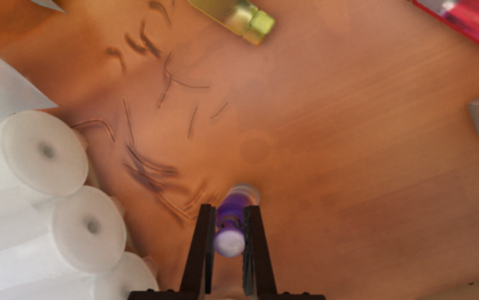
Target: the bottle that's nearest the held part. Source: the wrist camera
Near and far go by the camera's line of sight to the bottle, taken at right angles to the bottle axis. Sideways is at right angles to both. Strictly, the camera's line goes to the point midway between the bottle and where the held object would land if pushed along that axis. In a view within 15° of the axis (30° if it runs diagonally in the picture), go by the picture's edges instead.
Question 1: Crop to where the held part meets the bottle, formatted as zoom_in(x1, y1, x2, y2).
zoom_in(180, 180, 280, 280)
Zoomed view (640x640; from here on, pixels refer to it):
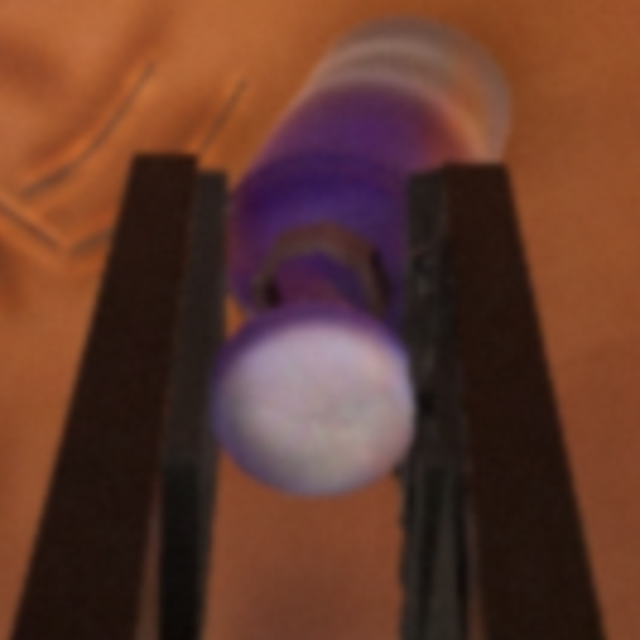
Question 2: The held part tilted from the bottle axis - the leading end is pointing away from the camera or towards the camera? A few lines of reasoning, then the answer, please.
Leading end at (315, 377)
10 mm back along its center line: (313, 438)
If it were straight, that would be at (288, 439)
The difference has a component of 10.2 px towards the camera
At about 10.18 px/mm, that's 10.2 / 10.18 = 1.0 mm
Its back end leans asin(1.0 / 10) = 6° that way, so its leading end points away from the camera
Answer: away
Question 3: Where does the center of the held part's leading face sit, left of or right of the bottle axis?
right
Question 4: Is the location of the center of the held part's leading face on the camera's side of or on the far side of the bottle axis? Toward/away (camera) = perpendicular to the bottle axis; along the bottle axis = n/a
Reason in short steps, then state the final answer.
Leading end at (315, 377), bottle at (316, 300)
Gap along the axis ≈ 18.6 mm
Pushed straight on, it lands at (357, 278)
Its miss has a component of 37.3 px towards the camera
Scale that way ≈ 9.01 px/mm
Offset = 37.3 / 9.01 = 4.1 mm
Answer: camera's side
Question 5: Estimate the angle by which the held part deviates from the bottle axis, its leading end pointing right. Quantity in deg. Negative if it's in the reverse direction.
-11
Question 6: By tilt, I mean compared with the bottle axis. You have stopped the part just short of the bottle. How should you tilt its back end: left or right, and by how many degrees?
Left, 11°
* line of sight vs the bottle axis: 31 deg
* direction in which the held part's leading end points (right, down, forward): [-0.02, -0.25, 0.97]
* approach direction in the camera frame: [0.19, -0.26, 0.95]
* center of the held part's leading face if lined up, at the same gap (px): (270, 401)
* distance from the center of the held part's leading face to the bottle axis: 5.0 mm
